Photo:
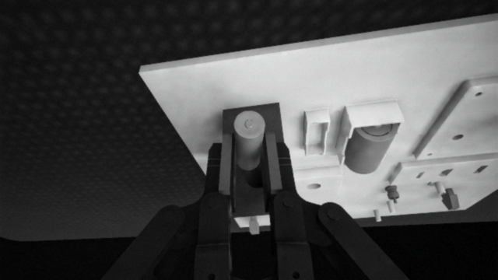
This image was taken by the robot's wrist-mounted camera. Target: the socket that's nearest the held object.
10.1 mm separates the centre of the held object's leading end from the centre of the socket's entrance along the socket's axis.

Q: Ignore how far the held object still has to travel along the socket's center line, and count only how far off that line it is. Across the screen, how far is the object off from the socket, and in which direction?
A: 3.1 mm to the left
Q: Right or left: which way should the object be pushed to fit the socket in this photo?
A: It should be pushed to the right.
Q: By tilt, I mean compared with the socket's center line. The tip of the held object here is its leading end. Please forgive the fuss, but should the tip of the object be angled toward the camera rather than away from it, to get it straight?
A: Yes
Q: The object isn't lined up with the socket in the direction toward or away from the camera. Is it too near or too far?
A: Too far
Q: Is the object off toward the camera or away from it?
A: away
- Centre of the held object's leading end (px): (248, 159)
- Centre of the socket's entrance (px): (258, 175)
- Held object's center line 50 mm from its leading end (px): (249, 123)
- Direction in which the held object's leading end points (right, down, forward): [-0.02, 0.41, 0.91]
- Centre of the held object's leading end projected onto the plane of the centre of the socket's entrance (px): (250, 166)
